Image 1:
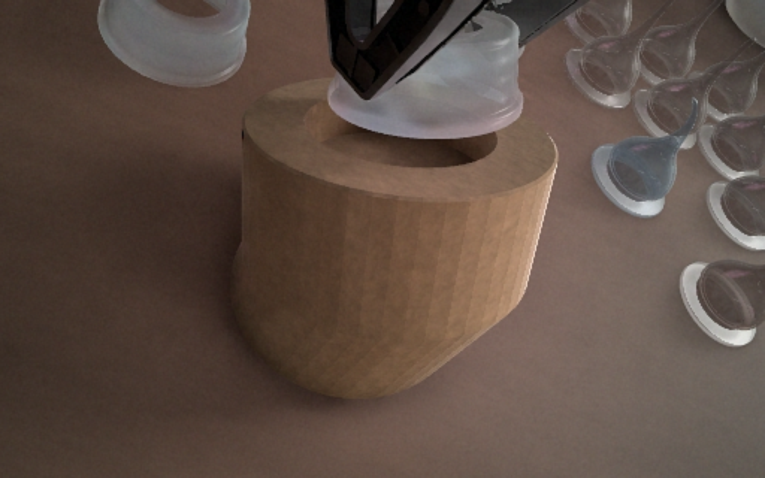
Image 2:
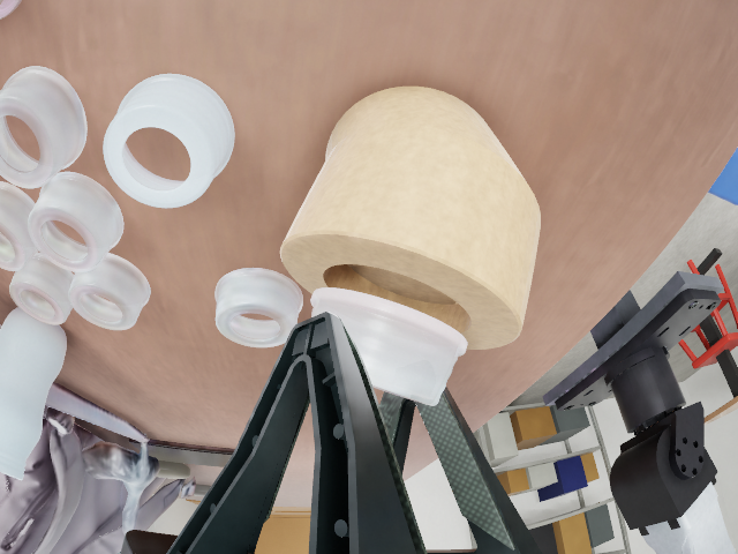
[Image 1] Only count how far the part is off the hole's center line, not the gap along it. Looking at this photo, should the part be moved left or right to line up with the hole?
It should be moved left.
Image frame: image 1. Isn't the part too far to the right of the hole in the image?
Yes
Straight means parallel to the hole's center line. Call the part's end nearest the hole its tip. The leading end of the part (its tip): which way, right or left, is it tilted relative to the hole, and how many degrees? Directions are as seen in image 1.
Right, 4°
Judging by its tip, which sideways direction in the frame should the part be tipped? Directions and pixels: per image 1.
Left
